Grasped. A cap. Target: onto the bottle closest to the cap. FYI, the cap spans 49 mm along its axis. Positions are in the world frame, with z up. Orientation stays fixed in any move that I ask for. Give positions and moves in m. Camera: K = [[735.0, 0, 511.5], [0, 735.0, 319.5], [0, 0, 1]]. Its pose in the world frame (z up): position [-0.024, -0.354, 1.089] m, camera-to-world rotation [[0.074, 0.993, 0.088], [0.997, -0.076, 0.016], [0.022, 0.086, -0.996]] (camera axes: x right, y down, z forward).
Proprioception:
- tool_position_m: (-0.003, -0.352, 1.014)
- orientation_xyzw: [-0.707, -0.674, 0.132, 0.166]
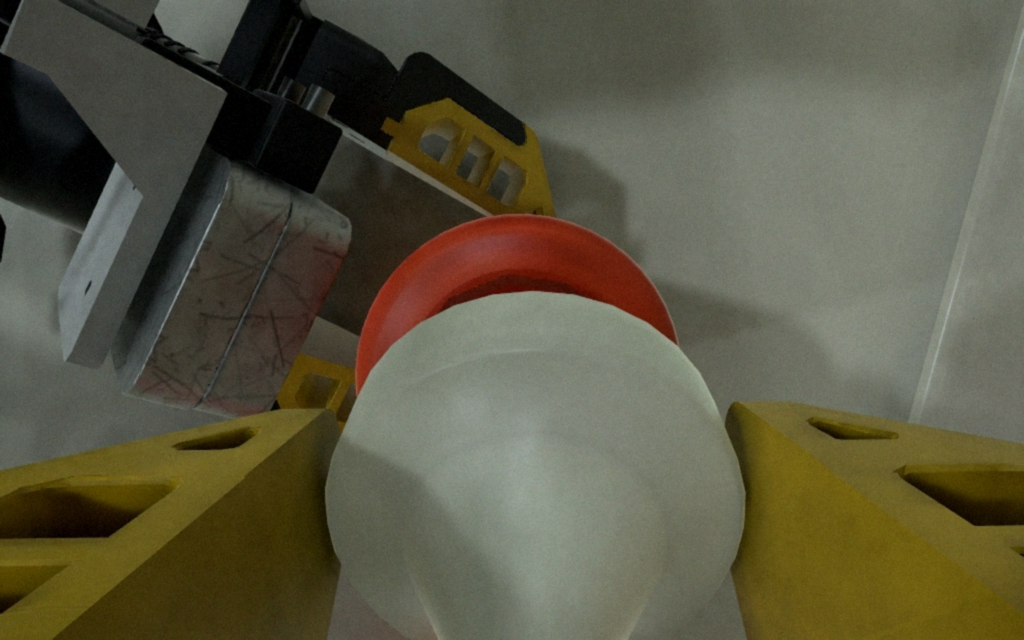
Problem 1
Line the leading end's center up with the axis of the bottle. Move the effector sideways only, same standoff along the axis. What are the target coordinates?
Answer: (-0.005, -0.352, 1.014)
